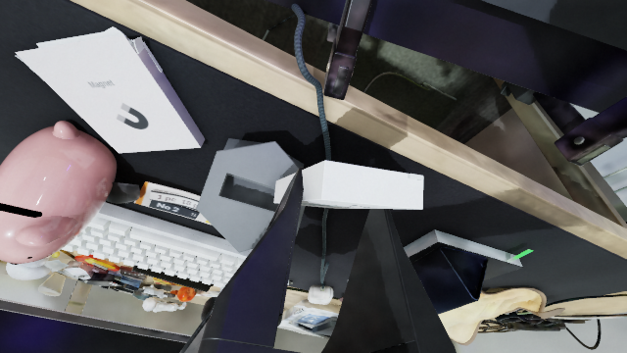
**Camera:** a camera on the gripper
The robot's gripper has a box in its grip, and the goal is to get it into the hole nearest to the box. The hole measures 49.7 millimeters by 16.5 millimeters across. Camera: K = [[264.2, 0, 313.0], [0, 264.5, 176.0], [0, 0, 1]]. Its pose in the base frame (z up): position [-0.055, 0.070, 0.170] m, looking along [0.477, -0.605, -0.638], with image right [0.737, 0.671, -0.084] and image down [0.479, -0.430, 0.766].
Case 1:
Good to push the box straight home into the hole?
Not yet. Tilt the box's tail end 4 deg left, pivoting on its leading end. Roll it 11 deg clockwise, as seen from its tail end. Move the box 35 mm left. Then slide it straight in.
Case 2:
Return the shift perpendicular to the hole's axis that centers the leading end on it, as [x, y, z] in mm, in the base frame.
[-30.0, -16.1, 8.2]
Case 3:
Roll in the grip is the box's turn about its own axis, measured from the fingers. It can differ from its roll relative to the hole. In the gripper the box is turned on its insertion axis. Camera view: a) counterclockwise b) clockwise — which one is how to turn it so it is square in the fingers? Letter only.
b
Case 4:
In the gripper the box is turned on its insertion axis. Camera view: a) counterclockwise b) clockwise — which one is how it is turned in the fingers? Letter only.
a
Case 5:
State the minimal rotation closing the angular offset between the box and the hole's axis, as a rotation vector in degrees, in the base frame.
[3, -1, 3]
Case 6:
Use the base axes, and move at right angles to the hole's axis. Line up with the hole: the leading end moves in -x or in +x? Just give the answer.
-x
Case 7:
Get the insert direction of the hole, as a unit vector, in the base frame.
[0.29, -0.80, -0.52]
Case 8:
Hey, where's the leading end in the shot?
(307, 195)
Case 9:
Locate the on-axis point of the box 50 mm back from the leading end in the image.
(337, 191)
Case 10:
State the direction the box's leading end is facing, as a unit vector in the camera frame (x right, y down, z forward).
[-0.35, 0.11, 0.93]
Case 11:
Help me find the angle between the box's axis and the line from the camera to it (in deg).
20 deg
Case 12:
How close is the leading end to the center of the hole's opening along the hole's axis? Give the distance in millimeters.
Can't tell exactly from nearly end-on: about 0 to 10 mm. A side view would help.
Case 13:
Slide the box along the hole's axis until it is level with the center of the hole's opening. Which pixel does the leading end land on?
(306, 195)
